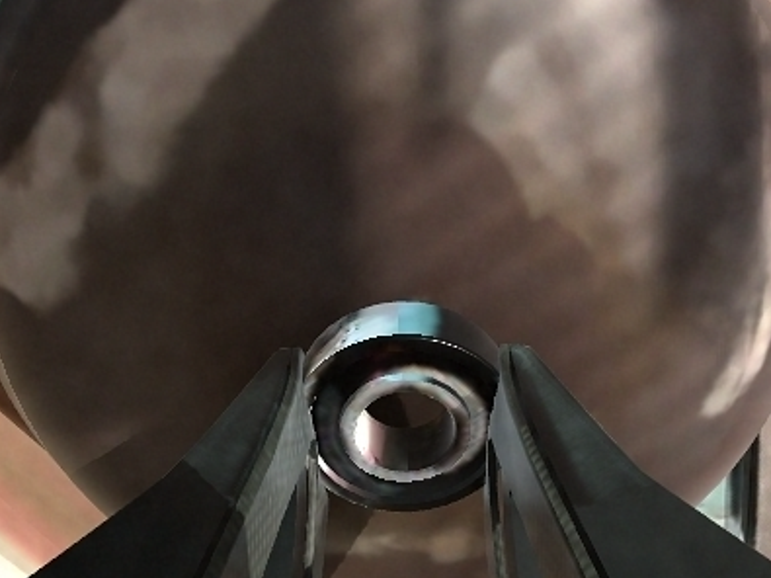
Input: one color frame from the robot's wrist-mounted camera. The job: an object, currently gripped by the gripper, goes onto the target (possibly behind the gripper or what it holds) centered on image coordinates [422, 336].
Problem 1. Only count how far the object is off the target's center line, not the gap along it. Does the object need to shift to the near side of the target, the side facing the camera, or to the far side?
far

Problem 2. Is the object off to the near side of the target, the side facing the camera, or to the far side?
near

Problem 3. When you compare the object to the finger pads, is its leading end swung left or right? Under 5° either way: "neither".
neither

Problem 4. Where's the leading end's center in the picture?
(404, 392)

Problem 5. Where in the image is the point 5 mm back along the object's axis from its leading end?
(404, 413)

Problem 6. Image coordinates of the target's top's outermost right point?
(661, 303)

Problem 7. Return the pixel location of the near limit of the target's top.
(397, 89)

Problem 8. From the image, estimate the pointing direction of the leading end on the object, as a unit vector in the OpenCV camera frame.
[-0.03, -0.23, 0.97]

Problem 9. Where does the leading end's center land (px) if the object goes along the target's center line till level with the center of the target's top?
(399, 332)
